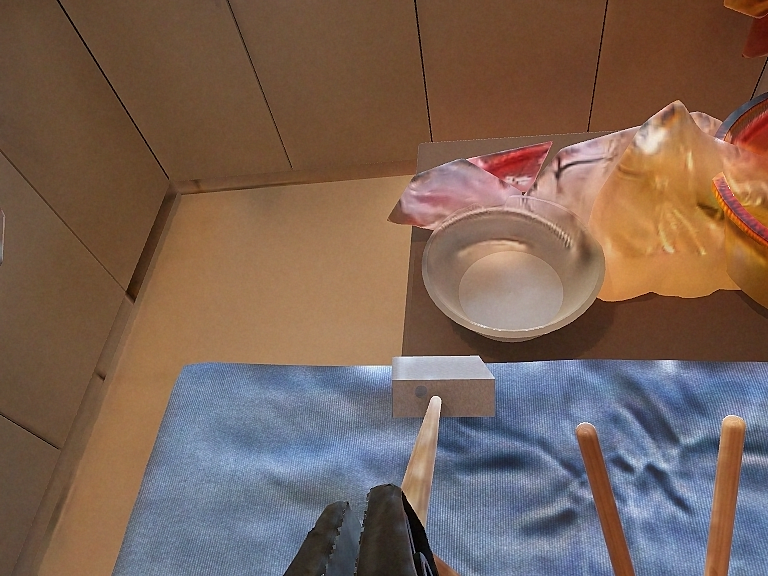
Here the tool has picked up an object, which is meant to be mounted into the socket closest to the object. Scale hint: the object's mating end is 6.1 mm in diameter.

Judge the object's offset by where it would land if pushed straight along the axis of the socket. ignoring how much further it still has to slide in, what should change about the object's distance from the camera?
make it closer
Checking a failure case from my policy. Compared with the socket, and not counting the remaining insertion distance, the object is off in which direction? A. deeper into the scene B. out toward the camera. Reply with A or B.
A
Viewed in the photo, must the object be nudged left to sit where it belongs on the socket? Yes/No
Yes
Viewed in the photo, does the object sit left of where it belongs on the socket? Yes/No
No
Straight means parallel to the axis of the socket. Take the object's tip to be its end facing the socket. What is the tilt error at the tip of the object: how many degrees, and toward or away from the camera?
8° away from the camera
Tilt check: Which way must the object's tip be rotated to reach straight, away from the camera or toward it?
The tip must be rotated 8° toward the camera.
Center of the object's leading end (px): x=435, y=401
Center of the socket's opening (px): x=421, y=391
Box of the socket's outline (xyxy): [414, 385, 427, 398]
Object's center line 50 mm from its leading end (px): x=431, y=419
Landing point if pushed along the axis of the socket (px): x=435, y=398
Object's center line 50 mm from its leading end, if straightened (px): x=443, y=432
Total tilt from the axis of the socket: 9°
